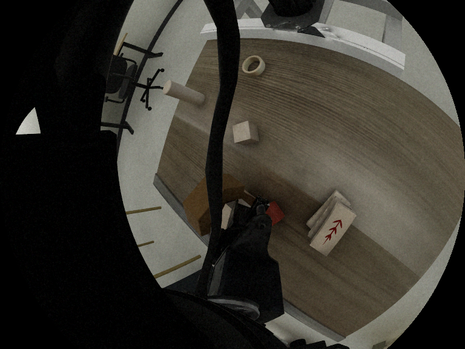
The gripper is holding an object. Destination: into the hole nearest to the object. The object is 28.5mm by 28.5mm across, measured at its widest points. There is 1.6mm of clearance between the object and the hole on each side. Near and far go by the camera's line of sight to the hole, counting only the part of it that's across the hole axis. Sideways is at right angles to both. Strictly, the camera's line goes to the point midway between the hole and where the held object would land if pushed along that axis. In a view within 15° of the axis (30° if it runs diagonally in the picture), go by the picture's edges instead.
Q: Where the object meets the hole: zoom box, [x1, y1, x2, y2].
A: [180, 150, 280, 250]
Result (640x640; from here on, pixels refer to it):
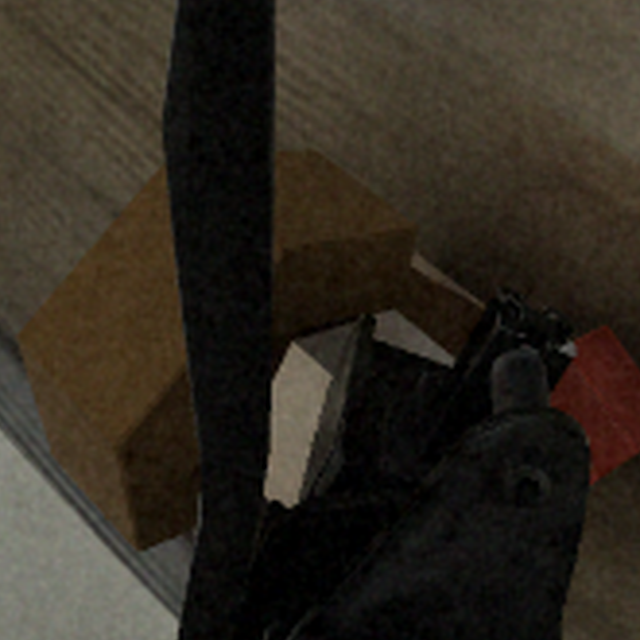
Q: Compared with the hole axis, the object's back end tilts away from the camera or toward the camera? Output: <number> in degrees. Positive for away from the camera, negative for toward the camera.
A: -0.5
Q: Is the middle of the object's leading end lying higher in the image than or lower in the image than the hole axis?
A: higher
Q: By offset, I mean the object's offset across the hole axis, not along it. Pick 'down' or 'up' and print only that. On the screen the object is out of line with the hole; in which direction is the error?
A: up
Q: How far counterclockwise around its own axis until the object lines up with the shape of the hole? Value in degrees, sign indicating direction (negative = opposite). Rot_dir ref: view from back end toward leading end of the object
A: -3.1
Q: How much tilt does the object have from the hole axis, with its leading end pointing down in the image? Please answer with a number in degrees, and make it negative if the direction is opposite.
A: -0.9
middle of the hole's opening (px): [278, 394]
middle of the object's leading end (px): [314, 385]
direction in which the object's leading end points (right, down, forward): [-0.69, -0.53, 0.49]
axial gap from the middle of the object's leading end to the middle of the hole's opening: 4.8 mm
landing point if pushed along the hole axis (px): [295, 369]
